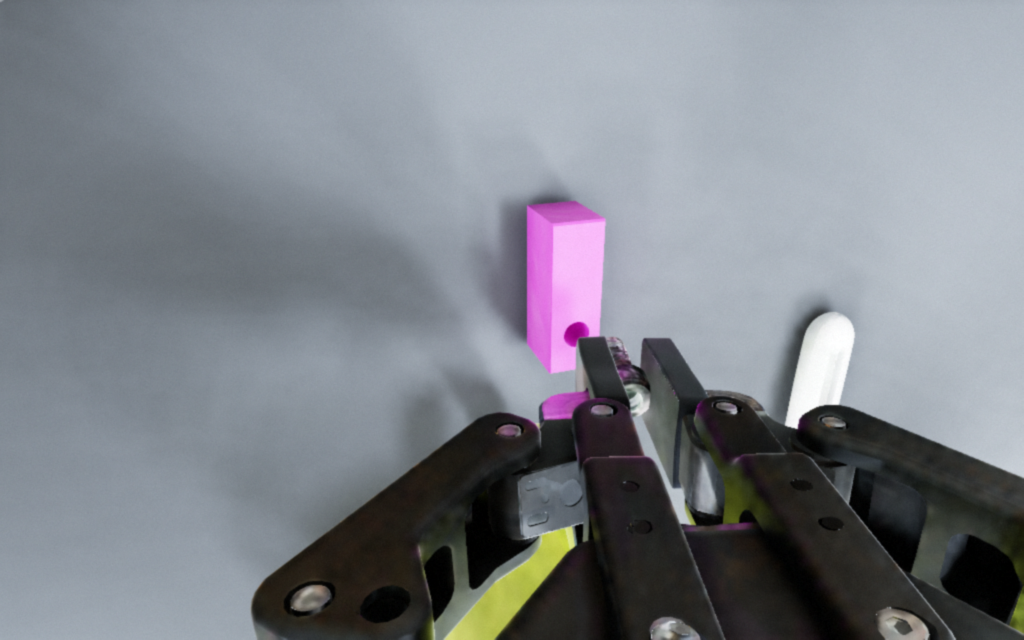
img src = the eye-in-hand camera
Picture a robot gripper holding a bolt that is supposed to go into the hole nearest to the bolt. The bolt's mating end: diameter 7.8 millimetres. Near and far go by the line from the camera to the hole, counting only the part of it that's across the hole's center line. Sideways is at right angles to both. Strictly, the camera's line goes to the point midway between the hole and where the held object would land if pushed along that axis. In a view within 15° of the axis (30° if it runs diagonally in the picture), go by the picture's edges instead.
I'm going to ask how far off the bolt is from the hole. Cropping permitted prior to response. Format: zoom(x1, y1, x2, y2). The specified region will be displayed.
zoom(520, 260, 650, 390)
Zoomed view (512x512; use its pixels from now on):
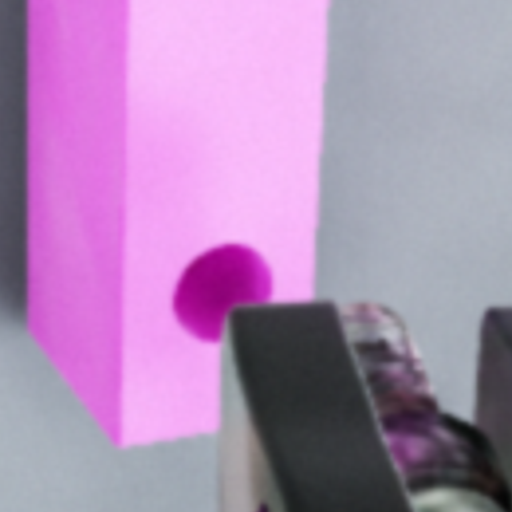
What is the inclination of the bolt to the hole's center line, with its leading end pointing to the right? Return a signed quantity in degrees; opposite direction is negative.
15
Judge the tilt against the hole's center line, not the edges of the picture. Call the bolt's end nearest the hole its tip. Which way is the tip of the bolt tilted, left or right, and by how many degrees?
Right, 15 degrees
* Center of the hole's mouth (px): (223, 293)
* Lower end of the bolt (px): (357, 347)
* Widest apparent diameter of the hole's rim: 109 px
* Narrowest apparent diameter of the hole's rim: 89 px
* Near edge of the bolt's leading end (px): (325, 313)
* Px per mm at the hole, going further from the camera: 10.4
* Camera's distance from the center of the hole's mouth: 19.7 cm
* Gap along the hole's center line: 19 mm
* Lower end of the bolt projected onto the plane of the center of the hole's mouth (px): (253, 245)
